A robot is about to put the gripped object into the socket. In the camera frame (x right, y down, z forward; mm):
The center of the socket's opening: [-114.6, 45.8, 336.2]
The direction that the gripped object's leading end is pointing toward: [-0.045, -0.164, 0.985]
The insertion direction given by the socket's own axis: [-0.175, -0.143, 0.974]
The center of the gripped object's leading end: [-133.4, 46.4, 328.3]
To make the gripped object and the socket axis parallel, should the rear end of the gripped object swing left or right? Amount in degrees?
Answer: 8° right

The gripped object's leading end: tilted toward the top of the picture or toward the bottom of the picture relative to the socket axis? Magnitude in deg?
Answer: 1° up

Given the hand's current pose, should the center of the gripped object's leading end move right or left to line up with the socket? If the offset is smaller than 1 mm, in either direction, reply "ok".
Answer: Right
